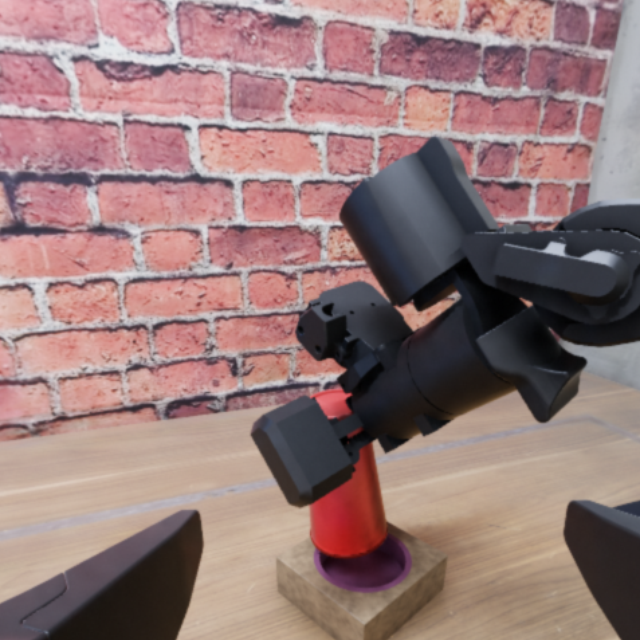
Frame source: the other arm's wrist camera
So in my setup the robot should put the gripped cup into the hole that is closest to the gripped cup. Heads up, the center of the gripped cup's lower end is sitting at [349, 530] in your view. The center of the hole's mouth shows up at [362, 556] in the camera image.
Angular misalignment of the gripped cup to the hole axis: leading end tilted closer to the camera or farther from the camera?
farther

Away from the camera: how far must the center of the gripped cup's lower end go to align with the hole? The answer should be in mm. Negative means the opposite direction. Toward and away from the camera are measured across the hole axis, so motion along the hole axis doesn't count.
-18.9

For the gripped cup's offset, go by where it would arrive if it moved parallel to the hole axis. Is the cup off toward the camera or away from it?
away
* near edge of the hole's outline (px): [361, 587]
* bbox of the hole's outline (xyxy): [319, 530, 405, 587]
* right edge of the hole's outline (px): [405, 559]
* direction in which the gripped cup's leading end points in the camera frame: [0.11, 0.87, 0.49]
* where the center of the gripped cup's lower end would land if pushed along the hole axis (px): [348, 542]
